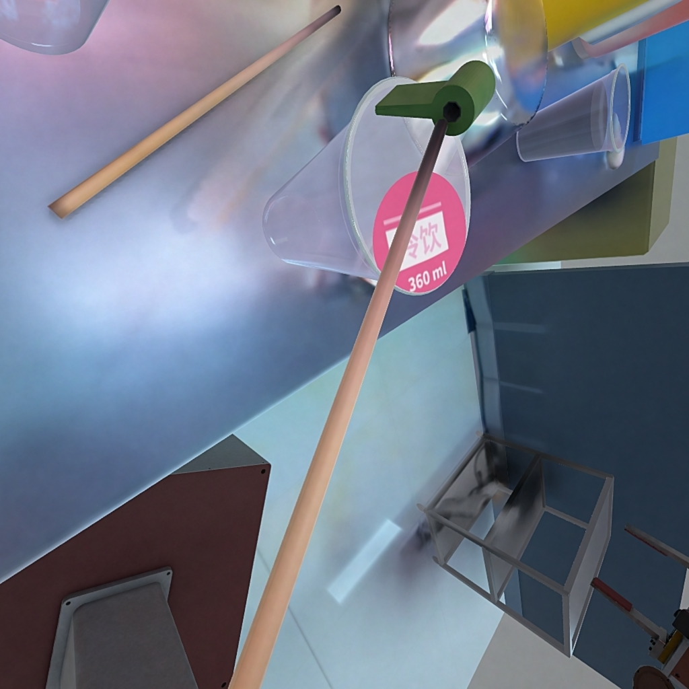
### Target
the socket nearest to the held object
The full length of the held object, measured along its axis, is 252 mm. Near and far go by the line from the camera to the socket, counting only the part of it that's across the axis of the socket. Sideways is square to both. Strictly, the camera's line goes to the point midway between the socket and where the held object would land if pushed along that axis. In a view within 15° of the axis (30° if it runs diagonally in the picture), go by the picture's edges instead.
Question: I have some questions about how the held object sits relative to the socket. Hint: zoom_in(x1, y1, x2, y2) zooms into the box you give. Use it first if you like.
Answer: zoom_in(380, 70, 490, 180)
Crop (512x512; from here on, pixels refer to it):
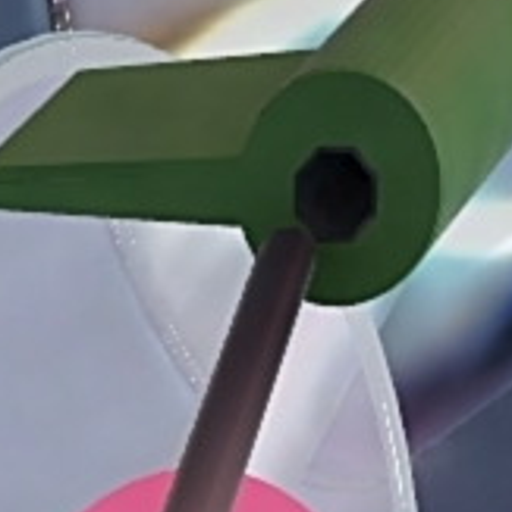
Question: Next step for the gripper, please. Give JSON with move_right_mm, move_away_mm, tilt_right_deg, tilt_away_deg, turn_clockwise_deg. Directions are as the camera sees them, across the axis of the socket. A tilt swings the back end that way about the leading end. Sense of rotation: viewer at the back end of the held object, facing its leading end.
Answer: {"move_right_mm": -0.2, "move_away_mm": -4.8, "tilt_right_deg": -15, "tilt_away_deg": 1, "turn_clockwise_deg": 0}
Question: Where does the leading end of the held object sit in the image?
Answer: (287, 254)
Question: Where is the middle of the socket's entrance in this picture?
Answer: (335, 195)
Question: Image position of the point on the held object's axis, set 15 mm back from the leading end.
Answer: (243, 381)
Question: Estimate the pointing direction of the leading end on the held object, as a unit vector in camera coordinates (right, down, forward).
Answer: [0.33, -0.89, 0.32]
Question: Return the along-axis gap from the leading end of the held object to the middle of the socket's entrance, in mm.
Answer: 1.8
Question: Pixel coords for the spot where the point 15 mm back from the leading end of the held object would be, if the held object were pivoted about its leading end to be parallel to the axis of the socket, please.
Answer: (204, 351)
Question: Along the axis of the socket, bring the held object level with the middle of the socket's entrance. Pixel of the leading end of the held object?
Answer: (297, 243)
